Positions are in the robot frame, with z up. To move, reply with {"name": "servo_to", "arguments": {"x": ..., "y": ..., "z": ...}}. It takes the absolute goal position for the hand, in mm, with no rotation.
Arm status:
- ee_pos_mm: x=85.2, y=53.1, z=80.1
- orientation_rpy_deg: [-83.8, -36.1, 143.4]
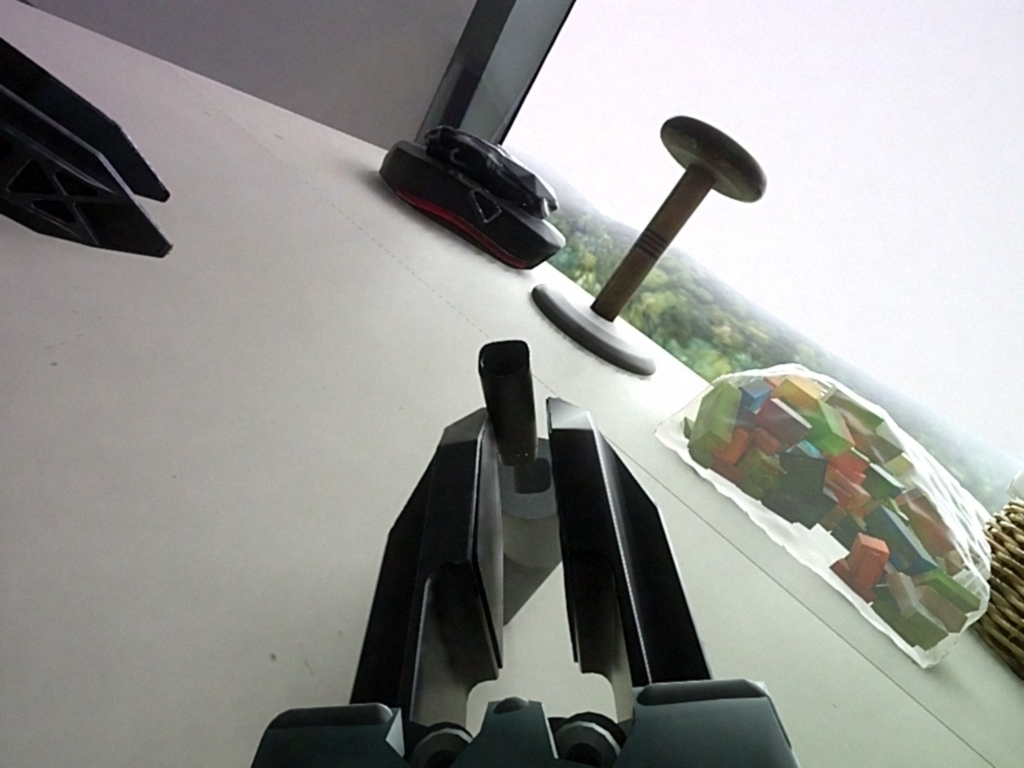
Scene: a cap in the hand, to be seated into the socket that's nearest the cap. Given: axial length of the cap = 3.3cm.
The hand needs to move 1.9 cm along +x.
{"name": "servo_to", "arguments": {"x": 104.2, "y": 53.1, "z": 80.1}}
